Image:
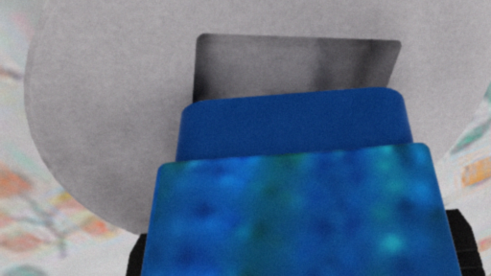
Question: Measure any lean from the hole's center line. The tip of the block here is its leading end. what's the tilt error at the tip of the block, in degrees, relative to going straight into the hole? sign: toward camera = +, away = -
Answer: +10.7°
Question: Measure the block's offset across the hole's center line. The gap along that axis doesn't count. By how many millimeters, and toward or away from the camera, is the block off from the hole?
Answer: 1.2 mm away from the camera.
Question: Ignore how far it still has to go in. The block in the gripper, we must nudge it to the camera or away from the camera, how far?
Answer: To the camera, 1.2 mm.
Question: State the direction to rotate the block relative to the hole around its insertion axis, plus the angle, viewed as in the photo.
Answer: clockwise, 17.4°
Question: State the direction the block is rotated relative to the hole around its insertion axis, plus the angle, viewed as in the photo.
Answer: counterclockwise, 17.4°
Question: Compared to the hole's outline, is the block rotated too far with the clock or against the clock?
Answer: against
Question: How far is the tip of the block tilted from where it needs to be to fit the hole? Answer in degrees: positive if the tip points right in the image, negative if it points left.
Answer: +13.9°
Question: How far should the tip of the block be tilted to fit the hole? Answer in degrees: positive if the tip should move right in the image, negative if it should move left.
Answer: -13.9°
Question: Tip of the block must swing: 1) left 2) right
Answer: 1
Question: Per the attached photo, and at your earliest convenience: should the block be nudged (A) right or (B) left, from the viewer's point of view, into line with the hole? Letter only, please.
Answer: A
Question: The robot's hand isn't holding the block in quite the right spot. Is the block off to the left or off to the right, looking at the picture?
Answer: It's off to the left.
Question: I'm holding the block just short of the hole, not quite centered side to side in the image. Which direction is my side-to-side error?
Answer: Leftward.
